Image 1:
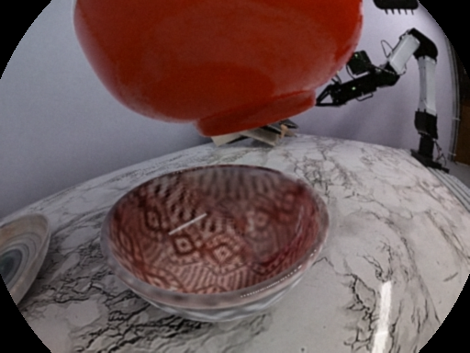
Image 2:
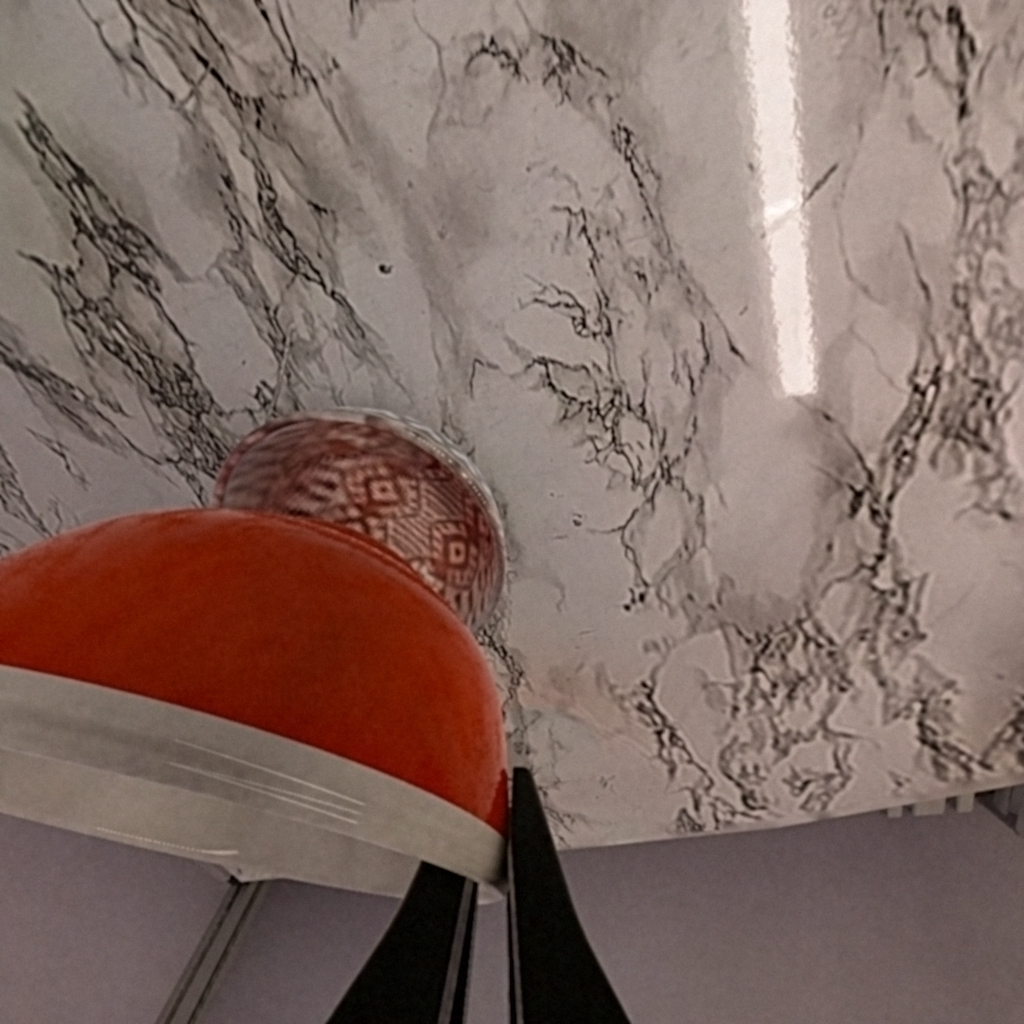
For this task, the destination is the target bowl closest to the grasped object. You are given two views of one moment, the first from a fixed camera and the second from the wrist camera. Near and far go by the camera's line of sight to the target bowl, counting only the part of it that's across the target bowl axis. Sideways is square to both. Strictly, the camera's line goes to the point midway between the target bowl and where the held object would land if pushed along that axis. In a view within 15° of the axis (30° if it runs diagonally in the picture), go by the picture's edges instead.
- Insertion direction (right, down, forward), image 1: [0.05, 0.93, 0.36]
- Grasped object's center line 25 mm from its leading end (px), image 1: (239, 61)
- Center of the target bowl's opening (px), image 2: (358, 559)
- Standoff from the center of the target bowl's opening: 41 mm
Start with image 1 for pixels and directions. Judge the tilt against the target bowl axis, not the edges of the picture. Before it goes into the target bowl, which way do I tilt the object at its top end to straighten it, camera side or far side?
Far side
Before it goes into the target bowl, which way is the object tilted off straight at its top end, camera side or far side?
Camera side
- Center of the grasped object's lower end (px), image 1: (256, 114)
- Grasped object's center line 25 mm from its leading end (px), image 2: (295, 662)
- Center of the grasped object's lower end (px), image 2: (339, 582)
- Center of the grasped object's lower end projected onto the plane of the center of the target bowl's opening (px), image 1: (257, 197)
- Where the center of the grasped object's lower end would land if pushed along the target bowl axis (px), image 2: (387, 517)
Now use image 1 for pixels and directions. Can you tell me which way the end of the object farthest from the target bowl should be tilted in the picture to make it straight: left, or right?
Right
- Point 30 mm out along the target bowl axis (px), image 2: (321, 608)
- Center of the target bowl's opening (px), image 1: (210, 197)
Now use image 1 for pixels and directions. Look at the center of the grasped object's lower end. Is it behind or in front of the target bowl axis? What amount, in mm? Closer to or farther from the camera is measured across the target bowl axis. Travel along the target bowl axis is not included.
3 mm in front
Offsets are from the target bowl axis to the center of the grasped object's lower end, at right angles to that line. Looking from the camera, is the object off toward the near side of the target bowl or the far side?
Near side
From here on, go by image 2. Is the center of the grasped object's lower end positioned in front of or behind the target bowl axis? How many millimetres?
25 mm in front
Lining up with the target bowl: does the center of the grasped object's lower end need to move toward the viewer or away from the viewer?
Away
